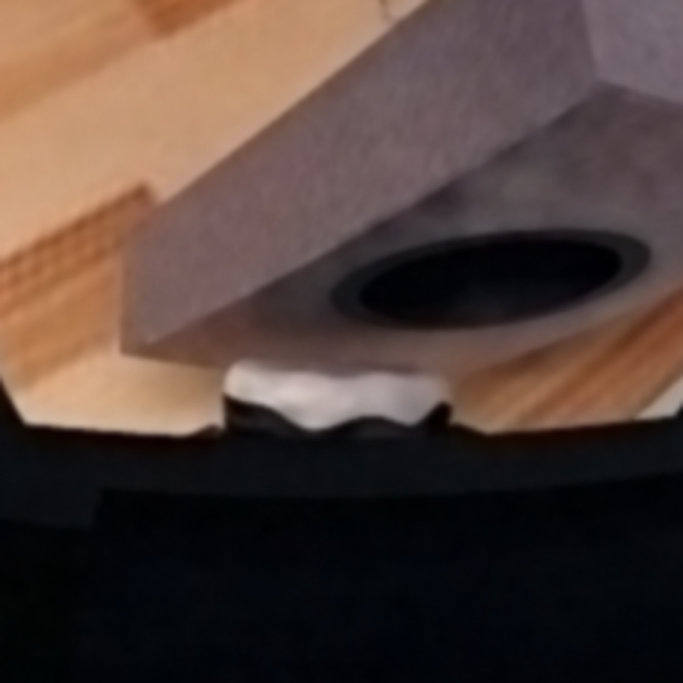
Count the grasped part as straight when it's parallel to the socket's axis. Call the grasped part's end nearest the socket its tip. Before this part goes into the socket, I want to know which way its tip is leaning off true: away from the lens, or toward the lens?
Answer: Toward the lens

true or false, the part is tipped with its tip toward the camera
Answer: true

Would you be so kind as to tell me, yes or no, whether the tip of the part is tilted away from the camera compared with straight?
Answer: No

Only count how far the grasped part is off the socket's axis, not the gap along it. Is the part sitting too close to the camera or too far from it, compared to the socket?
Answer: Too far

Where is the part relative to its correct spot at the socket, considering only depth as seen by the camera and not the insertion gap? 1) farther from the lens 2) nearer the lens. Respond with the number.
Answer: 1

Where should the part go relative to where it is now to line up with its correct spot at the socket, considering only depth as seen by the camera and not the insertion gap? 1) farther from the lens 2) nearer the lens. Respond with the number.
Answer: 2

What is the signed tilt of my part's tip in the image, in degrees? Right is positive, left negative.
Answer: 7°

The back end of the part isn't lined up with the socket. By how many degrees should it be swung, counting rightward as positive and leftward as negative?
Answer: +7°

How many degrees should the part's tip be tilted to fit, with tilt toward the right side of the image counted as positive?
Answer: -7°

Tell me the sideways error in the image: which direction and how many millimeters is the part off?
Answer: Left, 23 mm

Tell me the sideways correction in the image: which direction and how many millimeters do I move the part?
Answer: Right, 23 mm

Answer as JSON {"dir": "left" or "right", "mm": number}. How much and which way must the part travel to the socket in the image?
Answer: {"dir": "right", "mm": 23}
